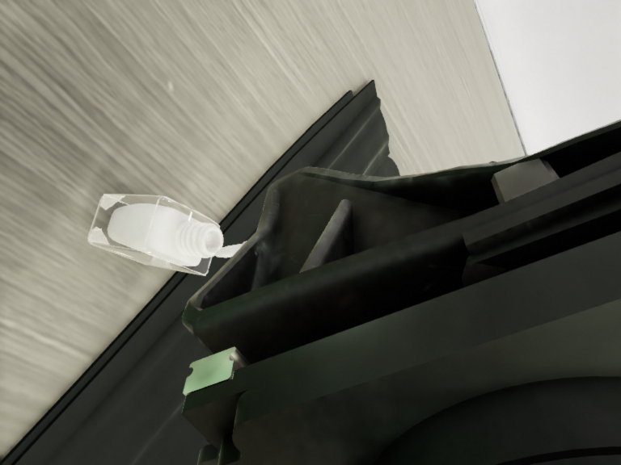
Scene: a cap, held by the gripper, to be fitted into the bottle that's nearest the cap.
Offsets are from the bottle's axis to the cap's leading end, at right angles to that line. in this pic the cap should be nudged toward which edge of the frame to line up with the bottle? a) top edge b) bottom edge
a

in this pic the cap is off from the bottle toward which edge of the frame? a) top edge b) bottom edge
b

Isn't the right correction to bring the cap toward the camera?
No

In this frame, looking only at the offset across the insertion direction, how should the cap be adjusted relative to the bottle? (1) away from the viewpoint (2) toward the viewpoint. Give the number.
1

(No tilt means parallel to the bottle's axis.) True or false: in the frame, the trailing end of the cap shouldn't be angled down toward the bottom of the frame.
False
